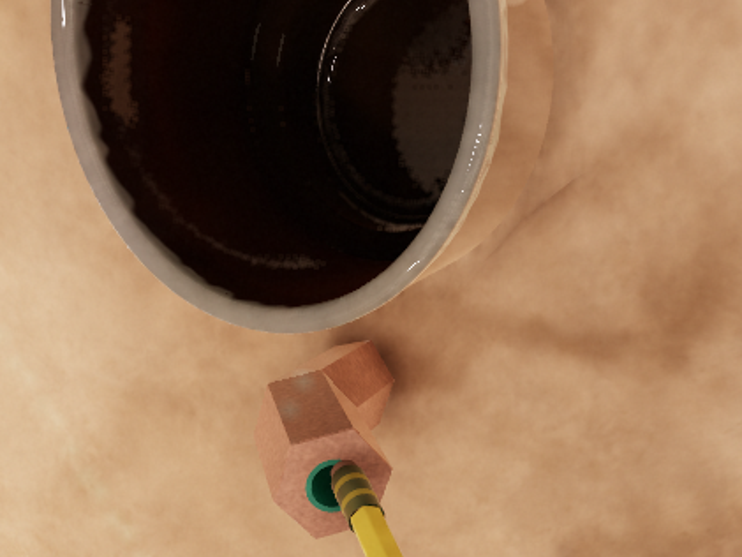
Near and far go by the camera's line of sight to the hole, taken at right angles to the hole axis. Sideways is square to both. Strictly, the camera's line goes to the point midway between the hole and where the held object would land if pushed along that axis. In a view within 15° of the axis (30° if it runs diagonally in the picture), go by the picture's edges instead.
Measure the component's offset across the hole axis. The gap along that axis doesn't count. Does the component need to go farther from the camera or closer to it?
Farther from the camera, by 3.3 mm.

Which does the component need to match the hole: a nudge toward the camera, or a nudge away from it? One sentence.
It needs a nudge away from the camera.

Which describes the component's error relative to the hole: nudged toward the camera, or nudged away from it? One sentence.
It's nudged toward the camera.

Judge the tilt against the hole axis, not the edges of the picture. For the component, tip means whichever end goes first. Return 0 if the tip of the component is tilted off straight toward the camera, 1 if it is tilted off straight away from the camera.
0

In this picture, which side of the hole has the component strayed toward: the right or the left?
It has strayed toward the right.
